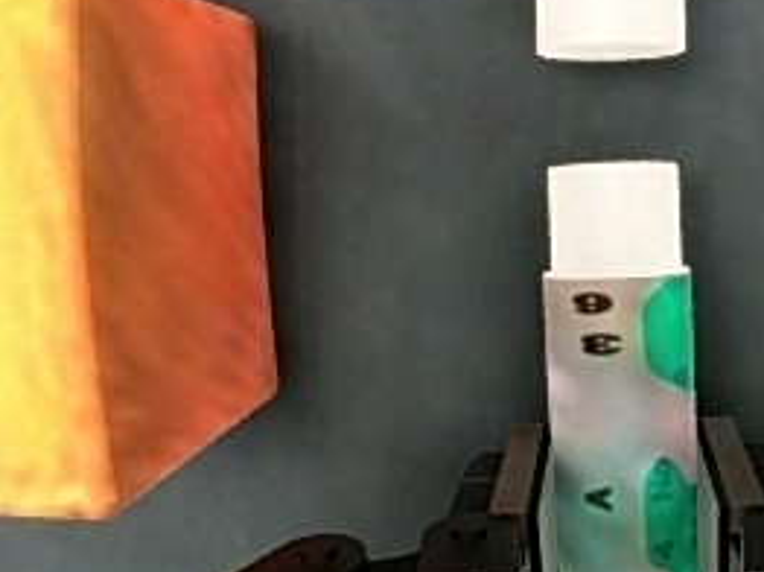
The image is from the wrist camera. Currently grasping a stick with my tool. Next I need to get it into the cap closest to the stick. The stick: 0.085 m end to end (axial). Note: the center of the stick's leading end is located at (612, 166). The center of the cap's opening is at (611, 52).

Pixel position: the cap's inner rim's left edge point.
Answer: (547, 53)

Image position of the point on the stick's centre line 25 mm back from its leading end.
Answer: (618, 325)

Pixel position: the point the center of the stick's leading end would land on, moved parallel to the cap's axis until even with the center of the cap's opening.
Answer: (610, 50)

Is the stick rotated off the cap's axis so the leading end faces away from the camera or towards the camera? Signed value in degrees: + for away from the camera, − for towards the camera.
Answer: 4

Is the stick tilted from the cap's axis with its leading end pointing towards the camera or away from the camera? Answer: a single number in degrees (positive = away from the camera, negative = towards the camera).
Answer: 4

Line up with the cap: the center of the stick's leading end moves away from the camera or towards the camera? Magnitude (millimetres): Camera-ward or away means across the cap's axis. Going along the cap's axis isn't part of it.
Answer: Can't tell exactly from this view: probably between 1.0 mm towards and 15.0 mm away. I'd look again from closer, or from another side.

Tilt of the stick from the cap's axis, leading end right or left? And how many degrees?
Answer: 1° left
